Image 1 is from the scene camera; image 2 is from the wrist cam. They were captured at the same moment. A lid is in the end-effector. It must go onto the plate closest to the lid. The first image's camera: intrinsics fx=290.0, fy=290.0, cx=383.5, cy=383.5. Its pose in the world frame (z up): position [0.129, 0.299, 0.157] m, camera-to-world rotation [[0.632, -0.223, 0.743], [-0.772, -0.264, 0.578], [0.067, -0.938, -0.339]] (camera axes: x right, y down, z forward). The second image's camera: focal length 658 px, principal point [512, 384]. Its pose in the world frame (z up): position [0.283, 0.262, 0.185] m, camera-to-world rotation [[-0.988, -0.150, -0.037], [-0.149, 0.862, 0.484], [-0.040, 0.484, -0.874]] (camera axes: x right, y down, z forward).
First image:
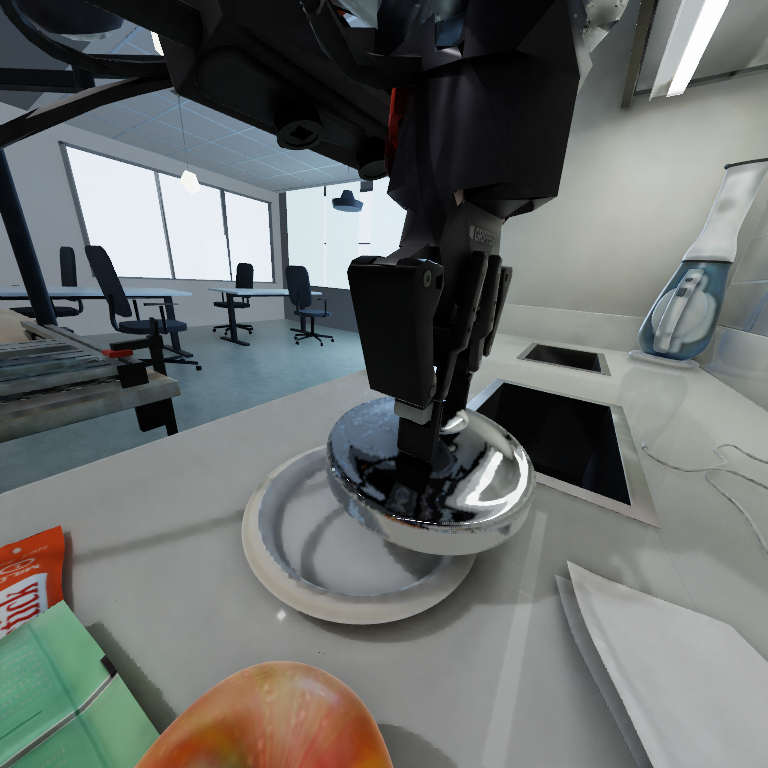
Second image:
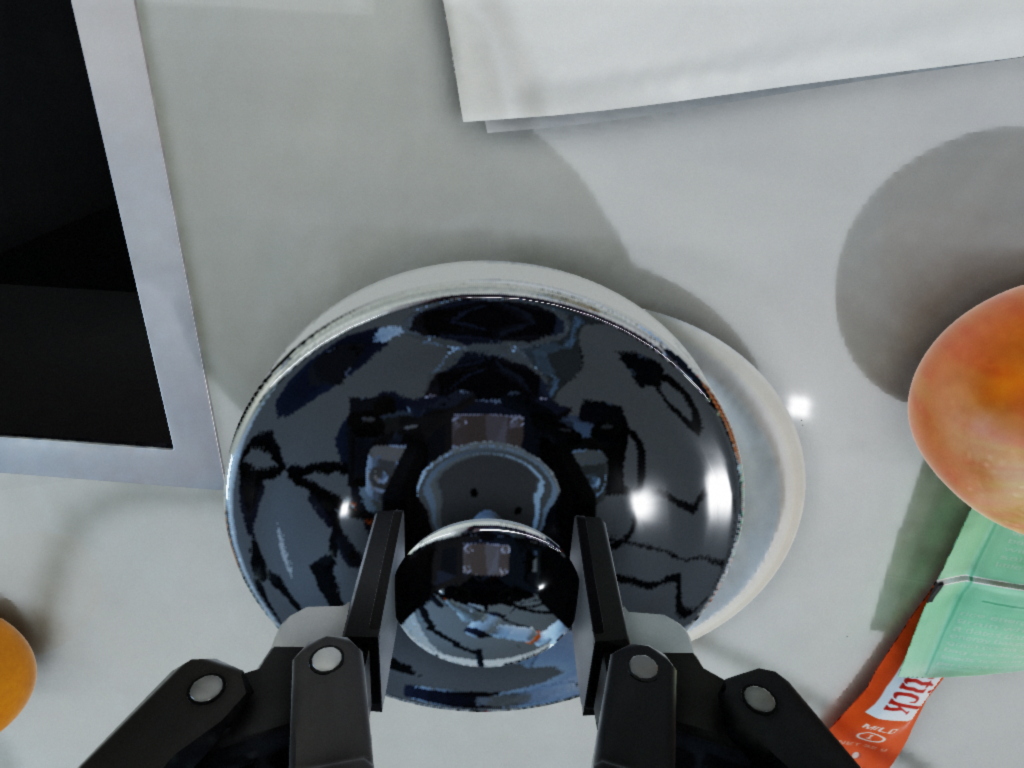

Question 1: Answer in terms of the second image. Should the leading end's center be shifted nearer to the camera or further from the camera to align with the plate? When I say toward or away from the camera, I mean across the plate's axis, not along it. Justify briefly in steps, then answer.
The second image: leading end at [487, 494], plate at [563, 519]
The first image: leading end at [424, 463], plate at [366, 495]
Let g be the gap along the axis, d the offset away from the second image's camera, and s the offset to the right in the second image
s ≈ -22.8 mm
In the second image it looks -7.2 mm out along the axis: 0.65 g + 0.76 d + 0.06 s = -7.2
In the first image it looks 37.6 mm across the axis (right is positive): -0.85 d - 0.53 s = 37.6
Solving: g = 26.1 mm, d = -30.0 mm
=> further

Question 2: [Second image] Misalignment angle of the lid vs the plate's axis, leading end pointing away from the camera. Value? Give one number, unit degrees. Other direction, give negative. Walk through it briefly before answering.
If it were straight, the lid would be seen about 39° from end-on
It's seen about 34° from end-on
Its rear end leans 39 - 34 = 5° nearer to the camera, so its leading end points further from the camera
=> 5

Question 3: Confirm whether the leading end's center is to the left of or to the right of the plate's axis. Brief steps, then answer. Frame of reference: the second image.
Leading end at [487, 494], plate at [563, 519]
Gap along the axis ≈ 26.2 mm
Pushed straight on, it lands at [493, 440]
Its miss has a component of 71.8 px to the left
Scale that way ≈ 3.15 px/mm
Offset = 71.8 / 3.15 = 22.8 mm
=> left

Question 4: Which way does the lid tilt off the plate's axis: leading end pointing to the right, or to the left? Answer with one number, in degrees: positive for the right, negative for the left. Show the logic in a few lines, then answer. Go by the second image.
Leading end at [487, 494]
30 mm back along its center line: [486, 569]
If it were straight, that would be at [478, 576]
The difference has a component of 8.6 px to the right
At about 4.32 px/mm, that's 8.6 / 4.32 = 2.0 mm
Its rear end leans asin(2.0 / 30) = 4° that way, so its leading end points to the left
=> -4
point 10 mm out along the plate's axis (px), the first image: [367, 483]
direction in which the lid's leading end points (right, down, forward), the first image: [-0.09, 0.90, 0.42]
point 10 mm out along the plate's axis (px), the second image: [564, 540]
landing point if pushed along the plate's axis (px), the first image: [420, 494]

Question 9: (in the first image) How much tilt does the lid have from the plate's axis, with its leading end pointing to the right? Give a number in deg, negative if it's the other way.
-2

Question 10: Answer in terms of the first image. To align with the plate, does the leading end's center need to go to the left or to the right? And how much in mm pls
37.0 mm left

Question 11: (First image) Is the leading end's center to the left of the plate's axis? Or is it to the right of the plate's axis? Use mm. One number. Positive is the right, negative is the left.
37.0

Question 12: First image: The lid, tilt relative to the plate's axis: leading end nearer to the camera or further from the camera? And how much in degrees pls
5° further

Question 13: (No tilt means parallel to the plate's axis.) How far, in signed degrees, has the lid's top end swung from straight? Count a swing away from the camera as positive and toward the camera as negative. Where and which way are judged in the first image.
-5°
